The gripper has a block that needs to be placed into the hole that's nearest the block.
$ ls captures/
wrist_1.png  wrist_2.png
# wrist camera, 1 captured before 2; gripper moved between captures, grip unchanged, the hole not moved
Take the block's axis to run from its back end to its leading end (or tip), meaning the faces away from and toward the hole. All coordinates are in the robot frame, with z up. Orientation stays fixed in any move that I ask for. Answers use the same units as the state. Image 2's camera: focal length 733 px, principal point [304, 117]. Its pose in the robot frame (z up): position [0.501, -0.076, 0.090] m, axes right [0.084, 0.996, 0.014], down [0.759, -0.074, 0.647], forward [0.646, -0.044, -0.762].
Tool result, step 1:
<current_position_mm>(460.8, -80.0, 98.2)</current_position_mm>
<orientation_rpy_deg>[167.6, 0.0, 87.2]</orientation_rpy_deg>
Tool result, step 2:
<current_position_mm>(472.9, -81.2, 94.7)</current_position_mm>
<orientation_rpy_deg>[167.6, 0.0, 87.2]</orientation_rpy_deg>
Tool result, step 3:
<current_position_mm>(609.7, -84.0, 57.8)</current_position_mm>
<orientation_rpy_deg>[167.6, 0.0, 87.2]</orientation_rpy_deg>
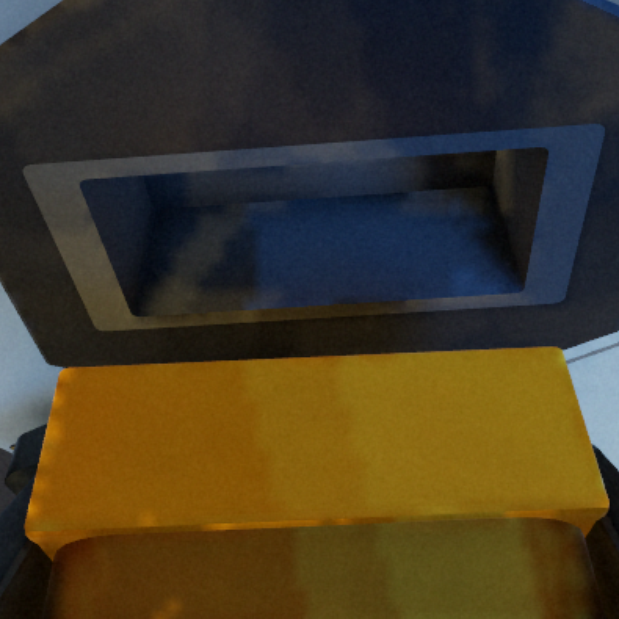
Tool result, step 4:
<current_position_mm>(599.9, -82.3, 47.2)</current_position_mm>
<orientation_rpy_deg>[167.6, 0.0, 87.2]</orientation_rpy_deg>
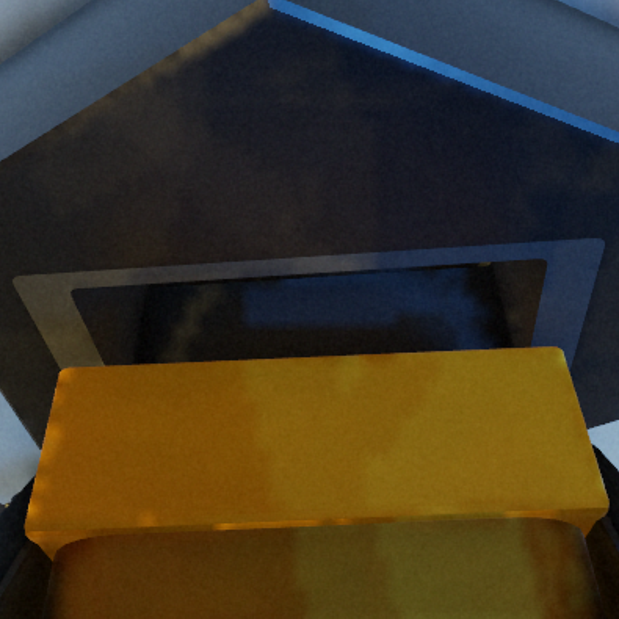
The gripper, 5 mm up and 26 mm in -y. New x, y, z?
(599.9, -108.3, 52.2)
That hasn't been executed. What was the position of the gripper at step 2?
(472.9, -81.2, 94.7)
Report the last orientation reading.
[167.6, 0.0, 87.2]
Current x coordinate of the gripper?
599.9 mm
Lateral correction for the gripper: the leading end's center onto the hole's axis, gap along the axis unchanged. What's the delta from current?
(-2.2, 0.4, 0.0)
